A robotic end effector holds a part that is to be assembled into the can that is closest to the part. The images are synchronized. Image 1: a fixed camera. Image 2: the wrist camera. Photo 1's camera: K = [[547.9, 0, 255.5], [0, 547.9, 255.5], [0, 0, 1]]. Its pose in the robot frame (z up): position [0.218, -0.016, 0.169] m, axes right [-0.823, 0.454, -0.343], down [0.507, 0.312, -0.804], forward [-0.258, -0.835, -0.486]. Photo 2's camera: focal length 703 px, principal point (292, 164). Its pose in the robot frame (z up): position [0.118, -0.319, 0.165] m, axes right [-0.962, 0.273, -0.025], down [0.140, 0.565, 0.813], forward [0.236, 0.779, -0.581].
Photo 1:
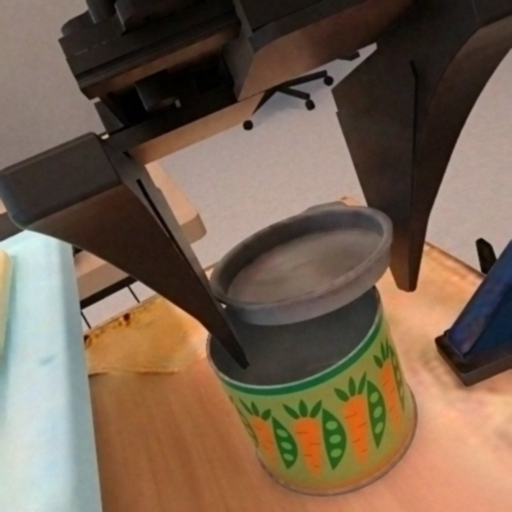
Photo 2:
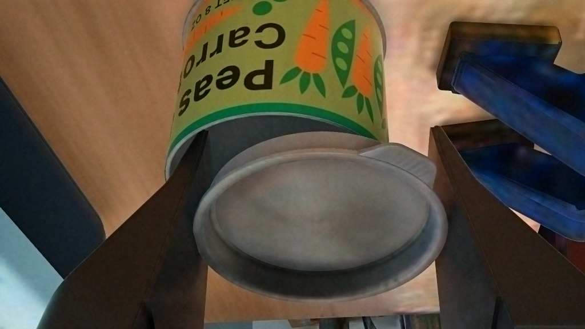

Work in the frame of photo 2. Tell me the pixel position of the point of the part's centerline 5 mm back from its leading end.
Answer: (319, 223)

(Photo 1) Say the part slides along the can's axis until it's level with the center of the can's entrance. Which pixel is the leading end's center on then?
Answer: (315, 298)

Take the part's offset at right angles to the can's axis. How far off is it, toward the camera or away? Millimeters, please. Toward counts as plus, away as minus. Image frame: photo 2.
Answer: +5 mm

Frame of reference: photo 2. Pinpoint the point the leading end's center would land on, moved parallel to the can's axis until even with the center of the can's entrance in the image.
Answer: (319, 174)

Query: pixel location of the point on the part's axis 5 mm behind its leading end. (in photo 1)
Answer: (301, 261)

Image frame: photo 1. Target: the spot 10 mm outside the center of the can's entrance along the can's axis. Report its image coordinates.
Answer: (281, 296)

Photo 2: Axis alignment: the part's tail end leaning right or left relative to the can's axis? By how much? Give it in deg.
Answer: Right, 1°

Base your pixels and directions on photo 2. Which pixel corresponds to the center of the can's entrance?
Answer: (278, 184)

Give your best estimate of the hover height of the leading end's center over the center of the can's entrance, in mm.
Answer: 11 mm

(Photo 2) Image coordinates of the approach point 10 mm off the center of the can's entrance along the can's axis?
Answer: (276, 215)

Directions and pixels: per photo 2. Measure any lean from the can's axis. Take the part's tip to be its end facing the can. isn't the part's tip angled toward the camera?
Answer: no

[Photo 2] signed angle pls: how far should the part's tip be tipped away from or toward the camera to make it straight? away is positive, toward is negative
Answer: -6°

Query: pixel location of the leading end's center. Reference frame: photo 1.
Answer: (306, 273)

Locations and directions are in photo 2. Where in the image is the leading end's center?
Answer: (319, 208)

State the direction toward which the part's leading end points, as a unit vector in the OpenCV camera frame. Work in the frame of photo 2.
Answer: [0.01, -0.75, 0.66]

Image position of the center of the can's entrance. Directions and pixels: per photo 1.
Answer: (290, 318)

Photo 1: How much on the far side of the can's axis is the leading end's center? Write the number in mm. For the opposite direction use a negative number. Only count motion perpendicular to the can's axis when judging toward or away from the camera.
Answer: +6

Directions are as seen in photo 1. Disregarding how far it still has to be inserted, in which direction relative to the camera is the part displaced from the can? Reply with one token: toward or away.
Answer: away
